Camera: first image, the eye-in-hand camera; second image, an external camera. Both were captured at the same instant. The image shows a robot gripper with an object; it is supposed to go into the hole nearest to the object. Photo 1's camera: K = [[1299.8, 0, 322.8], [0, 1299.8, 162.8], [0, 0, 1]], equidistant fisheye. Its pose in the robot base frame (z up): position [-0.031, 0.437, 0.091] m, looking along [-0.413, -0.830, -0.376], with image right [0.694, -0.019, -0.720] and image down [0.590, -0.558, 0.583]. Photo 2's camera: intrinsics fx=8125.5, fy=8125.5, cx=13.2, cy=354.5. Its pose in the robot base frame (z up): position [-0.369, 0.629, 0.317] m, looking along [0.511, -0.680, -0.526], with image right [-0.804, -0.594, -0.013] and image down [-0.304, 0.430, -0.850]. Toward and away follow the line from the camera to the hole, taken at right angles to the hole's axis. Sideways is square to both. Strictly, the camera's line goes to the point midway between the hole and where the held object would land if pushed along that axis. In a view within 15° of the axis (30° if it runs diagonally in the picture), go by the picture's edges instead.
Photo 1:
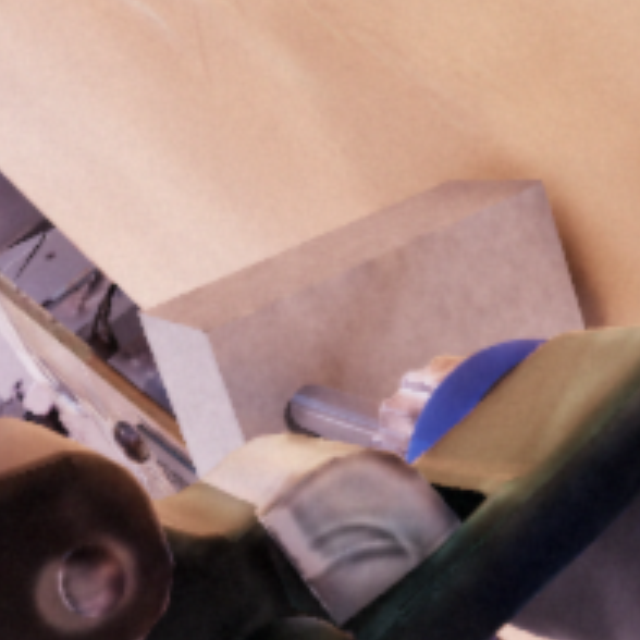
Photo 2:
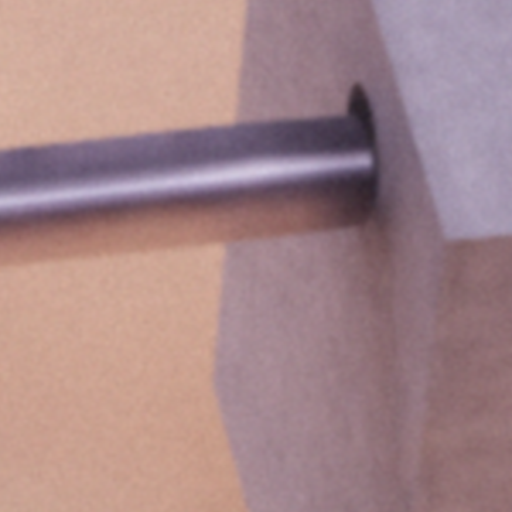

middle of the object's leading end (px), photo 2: (356, 170)
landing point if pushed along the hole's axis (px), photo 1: (309, 405)
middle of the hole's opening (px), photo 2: (363, 146)
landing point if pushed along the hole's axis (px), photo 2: (367, 169)
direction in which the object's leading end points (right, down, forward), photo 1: [-0.36, 0.04, 0.93]
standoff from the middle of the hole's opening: 0.7 mm

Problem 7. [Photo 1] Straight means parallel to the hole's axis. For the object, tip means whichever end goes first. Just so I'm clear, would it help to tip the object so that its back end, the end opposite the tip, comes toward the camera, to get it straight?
No
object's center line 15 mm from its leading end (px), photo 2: (147, 191)
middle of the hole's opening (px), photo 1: (308, 414)
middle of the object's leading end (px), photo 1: (311, 406)
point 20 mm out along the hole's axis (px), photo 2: (78, 178)
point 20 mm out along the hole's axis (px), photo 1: (364, 434)
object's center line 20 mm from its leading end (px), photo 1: (356, 422)

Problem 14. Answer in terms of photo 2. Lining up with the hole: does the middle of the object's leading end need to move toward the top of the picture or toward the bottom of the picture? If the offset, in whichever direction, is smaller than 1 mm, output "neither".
up

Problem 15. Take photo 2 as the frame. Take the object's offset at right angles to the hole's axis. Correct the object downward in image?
No
